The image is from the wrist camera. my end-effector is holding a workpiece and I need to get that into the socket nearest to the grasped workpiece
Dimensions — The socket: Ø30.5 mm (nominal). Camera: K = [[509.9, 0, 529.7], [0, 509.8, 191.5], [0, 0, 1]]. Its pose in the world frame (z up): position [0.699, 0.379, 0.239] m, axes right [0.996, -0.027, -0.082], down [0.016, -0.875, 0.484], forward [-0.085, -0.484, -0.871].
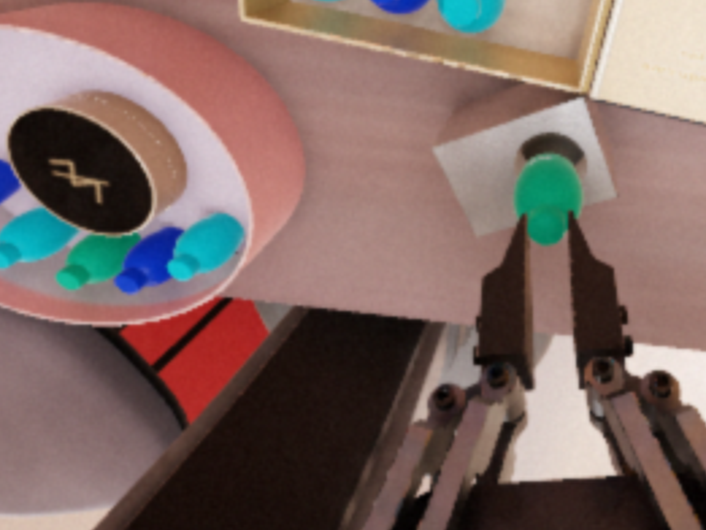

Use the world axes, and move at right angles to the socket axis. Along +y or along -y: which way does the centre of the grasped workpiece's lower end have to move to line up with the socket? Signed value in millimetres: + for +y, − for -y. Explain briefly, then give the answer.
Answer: Move right ≈ 0.0 mm, along [0.99, -0.10, 0.00]
Move to the far side ≈ -4.1 mm, along [-0.10, -0.99, 0.00]
y: 0.0 × -0.1 + -4.1 × -0.99 = 4.1 mm
Answer: 4.1
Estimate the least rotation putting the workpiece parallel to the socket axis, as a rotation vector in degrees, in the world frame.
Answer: [1, -1, 0]
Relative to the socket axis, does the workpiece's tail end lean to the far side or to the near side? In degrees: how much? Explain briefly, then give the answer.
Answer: If it were straight, the workpiece would be seen about 28° from end-on
It's seen about 27° from end-on
Its tail end leans 28 - 27 = 1° to the near side, so its leading end points to the far side
Answer: 1° to the near side
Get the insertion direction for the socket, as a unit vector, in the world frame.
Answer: [0.00, 0.00, -1.00]
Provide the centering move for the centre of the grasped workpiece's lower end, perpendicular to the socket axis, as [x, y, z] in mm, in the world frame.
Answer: [0.4, 4.1, 0.0]
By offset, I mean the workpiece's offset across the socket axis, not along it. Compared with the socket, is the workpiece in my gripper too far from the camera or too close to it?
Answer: It's too far from the camera.
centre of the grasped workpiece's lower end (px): (549, 177)
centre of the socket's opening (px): (550, 166)
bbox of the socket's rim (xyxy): [513, 132, 587, 198]
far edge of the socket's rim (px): (547, 198)
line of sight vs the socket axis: 26°
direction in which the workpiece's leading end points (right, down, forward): [0.06, -0.47, 0.88]
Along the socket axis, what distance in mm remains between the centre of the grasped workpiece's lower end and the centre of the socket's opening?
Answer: Unclear at this size: roughly 0 to 10 mm. A closer look would help.
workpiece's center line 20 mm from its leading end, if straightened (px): (546, 201)
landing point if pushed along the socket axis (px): (549, 175)
